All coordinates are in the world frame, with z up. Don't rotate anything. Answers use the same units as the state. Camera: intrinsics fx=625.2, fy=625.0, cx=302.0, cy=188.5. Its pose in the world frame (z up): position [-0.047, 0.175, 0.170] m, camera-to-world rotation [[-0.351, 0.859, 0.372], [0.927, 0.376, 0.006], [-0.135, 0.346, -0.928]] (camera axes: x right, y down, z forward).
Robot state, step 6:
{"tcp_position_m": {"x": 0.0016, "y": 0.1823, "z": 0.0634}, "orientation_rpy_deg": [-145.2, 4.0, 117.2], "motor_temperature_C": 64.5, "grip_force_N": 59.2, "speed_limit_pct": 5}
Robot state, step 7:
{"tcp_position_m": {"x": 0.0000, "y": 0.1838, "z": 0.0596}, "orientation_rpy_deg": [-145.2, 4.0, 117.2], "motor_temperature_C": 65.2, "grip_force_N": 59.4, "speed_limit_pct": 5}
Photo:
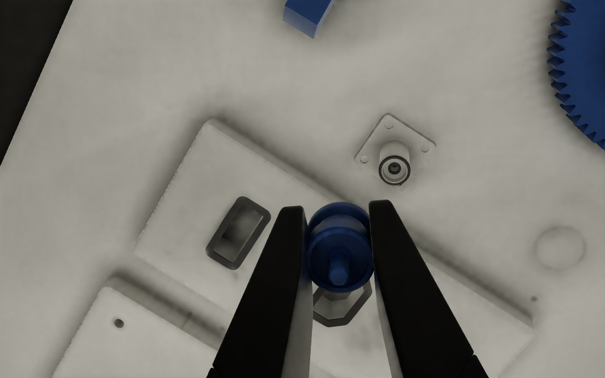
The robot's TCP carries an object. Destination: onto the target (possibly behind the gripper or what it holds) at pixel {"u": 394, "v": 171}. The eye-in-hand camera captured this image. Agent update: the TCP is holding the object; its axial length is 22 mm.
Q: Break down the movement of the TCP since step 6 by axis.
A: {"x": -0.0016, "y": 0.0015, "z": -0.0038}
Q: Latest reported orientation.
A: [-145.2, 4.0, 117.2]
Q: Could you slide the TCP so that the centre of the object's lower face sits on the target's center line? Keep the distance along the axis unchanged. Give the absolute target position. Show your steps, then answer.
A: Now at {"x": 0.0000, "y": 0.1838, "z": 0.0596}
Move by {"x": -0.0045, "y": 0.0101, "z": 0.0000}
x: 0.0000 - 0.0045 = -0.0045
y: 0.1838 + 0.0101 = 0.1939
z: 0.0596 + 0.0000 = 0.0596
Answer: {"x": -0.0045, "y": 0.1939, "z": 0.0596}
